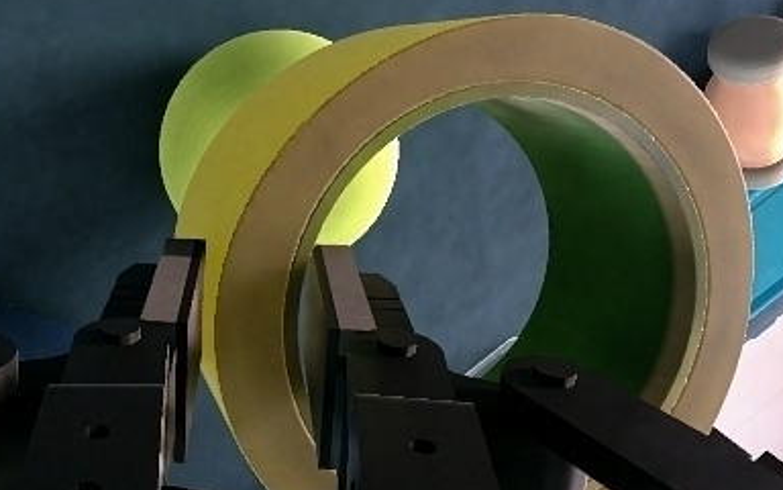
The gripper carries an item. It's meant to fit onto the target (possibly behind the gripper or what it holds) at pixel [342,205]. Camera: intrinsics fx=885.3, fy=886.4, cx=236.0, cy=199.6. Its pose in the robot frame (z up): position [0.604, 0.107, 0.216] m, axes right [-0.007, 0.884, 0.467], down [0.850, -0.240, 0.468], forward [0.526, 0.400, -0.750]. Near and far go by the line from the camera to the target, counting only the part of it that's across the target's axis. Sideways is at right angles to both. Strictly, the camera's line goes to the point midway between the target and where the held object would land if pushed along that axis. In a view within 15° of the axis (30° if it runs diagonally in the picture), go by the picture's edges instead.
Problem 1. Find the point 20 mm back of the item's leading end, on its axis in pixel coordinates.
(436, 273)
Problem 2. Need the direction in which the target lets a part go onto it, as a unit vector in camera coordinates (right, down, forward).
[-0.47, -0.47, 0.75]
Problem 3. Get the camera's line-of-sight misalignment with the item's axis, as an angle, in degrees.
25
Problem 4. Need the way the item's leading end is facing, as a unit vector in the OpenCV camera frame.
[-0.21, -0.15, 0.97]
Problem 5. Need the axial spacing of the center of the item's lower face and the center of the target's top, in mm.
23
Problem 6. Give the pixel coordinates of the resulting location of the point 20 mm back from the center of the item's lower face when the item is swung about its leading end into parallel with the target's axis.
(456, 301)
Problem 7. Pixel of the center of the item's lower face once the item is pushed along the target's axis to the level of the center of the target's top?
(344, 206)
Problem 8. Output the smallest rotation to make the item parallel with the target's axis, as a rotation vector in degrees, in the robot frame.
[-14, 23, 0]
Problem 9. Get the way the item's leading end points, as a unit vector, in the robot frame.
[0.38, 0.24, -0.89]
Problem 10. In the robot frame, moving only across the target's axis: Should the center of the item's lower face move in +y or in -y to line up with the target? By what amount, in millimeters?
0 mm
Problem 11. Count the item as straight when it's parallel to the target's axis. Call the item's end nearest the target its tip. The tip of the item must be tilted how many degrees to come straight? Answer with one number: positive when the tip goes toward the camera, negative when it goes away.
+26°
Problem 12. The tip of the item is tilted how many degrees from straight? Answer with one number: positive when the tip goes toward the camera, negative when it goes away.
-26°
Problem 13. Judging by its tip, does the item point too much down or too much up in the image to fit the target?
down
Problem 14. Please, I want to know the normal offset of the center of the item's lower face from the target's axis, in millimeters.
0
